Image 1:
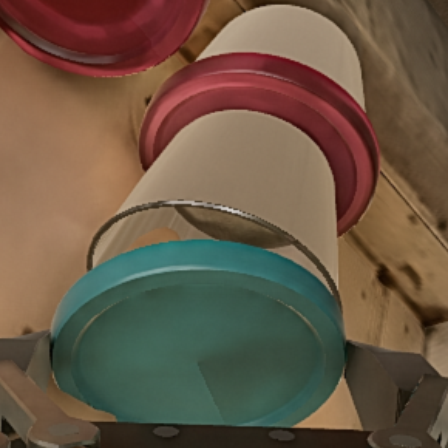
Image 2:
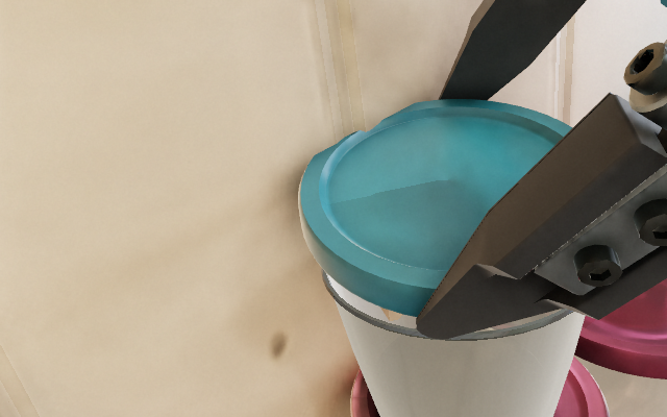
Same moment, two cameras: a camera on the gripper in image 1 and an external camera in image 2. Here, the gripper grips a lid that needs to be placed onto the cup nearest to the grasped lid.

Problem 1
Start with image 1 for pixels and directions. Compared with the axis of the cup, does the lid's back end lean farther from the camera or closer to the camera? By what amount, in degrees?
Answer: 6 degrees closer

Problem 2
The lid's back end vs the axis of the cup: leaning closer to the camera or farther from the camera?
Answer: Closer

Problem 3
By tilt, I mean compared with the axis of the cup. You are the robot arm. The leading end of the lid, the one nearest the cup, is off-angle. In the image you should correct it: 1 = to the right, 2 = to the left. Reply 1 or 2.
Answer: 1

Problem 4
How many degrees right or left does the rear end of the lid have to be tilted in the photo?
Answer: 15° left.
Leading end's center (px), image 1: (196, 344)
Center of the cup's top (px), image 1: (209, 299)
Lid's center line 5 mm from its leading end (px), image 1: (197, 358)
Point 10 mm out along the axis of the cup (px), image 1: (200, 326)
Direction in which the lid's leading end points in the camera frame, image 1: [0.01, -0.68, 0.73]
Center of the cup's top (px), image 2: (451, 248)
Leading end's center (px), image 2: (447, 198)
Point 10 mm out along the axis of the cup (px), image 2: (450, 217)
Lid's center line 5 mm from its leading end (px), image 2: (448, 184)
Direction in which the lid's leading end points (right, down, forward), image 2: [0.14, 0.75, 0.64]
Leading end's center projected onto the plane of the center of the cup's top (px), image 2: (450, 249)
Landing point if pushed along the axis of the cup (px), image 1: (210, 300)
